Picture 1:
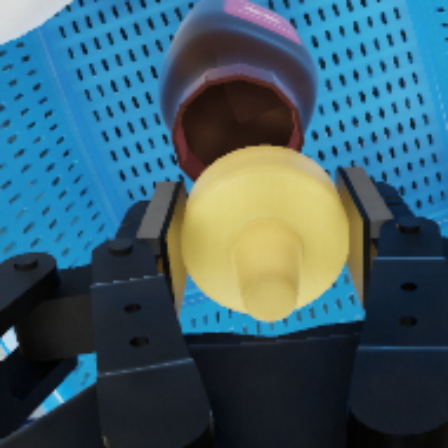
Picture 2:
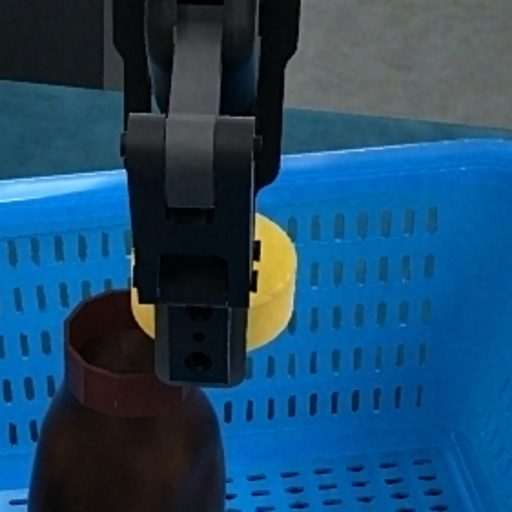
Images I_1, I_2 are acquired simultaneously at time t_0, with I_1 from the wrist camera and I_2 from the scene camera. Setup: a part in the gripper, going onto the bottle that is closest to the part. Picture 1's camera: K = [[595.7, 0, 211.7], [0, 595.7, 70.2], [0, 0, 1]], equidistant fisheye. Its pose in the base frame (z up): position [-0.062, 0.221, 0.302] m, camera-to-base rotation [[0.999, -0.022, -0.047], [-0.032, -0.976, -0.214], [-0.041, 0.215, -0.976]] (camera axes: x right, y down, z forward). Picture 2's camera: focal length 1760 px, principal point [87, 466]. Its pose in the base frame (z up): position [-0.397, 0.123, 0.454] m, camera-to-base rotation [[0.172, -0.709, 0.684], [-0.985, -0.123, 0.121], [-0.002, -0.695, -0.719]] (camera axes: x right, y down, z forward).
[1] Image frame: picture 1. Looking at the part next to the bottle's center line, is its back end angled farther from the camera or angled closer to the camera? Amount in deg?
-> closer, 0.9°
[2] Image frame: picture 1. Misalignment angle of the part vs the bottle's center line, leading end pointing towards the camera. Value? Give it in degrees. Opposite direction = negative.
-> -0.9
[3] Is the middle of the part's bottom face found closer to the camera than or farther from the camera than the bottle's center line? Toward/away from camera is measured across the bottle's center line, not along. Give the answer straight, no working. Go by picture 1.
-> farther
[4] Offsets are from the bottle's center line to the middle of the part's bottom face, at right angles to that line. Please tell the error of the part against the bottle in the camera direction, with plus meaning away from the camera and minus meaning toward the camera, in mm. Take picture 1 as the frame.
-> +19.9 mm
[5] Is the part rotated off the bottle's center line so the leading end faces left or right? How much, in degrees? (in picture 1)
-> right, 0.1°
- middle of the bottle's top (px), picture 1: [237, 139]
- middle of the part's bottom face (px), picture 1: [263, 218]
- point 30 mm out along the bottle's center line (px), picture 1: [237, 184]
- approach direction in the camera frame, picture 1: [0.04, -0.22, 0.98]
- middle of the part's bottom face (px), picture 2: [211, 302]
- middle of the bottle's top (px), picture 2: [130, 331]
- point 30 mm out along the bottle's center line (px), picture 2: [132, 239]
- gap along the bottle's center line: 7.3 mm
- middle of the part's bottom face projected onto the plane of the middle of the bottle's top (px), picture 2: [210, 324]
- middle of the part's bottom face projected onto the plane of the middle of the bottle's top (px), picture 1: [262, 206]
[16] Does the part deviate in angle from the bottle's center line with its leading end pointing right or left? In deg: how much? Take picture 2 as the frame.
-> right, 0.9°
